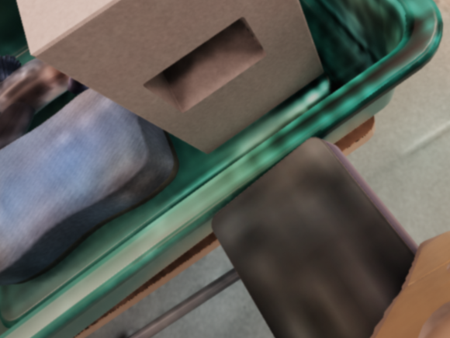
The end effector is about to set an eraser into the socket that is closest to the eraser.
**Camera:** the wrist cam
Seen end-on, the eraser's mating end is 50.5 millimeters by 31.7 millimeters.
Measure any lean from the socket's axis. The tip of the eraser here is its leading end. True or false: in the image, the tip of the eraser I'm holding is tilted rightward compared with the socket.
False

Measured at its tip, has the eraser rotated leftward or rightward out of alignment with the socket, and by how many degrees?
Leftward, 3°

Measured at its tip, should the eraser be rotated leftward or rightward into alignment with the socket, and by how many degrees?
Rightward, 3°

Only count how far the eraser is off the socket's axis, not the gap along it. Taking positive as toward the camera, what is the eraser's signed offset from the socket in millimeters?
-2.5 mm

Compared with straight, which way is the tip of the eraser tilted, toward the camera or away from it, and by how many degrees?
Toward the camera, 7°

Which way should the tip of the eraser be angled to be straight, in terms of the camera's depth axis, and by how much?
Away from the camera, 7°

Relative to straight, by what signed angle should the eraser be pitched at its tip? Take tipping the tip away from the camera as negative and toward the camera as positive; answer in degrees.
-7°
